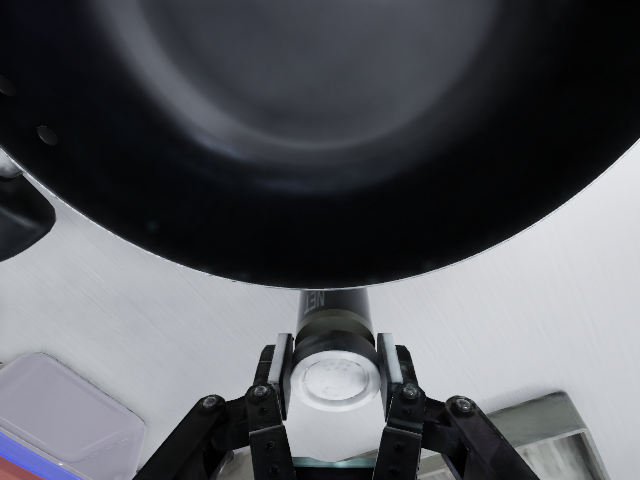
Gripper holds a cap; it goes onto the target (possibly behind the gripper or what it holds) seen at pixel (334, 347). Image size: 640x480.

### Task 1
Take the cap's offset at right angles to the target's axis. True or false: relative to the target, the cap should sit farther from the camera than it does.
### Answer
True
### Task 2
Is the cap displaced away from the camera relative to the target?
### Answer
No
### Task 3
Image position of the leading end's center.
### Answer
(334, 361)
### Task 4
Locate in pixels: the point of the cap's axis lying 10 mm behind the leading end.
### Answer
(335, 378)
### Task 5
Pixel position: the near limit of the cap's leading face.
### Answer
(334, 329)
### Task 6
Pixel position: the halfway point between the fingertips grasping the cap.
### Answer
(335, 345)
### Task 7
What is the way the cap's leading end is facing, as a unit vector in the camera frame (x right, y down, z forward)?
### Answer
[0.01, -0.54, 0.84]
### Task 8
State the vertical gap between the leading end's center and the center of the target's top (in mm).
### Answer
12.2
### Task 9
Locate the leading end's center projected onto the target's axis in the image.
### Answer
(334, 366)
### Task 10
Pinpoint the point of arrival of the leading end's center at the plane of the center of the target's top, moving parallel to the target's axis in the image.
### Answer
(334, 342)
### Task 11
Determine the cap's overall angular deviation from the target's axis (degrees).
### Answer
2
